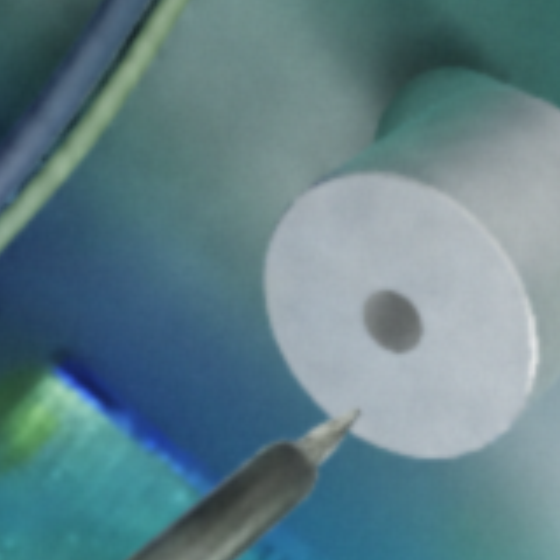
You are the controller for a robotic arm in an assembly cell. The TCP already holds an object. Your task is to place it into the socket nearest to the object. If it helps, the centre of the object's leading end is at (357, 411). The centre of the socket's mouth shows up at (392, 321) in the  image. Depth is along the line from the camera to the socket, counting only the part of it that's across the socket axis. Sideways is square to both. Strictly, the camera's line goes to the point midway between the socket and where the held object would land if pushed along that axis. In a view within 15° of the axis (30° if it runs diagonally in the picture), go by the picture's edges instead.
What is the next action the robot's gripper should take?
Move the object 7 mm up in the image and 2 mm farther from the camera. Then guide it straight in.
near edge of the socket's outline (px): (412, 304)
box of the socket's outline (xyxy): [362, 289, 422, 353]
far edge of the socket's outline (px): (372, 339)
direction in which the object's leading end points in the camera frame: [0.57, -0.48, 0.67]
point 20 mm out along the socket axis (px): (318, 381)
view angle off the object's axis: 45°
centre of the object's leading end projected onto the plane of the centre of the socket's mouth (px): (430, 348)
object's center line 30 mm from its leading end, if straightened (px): (231, 519)
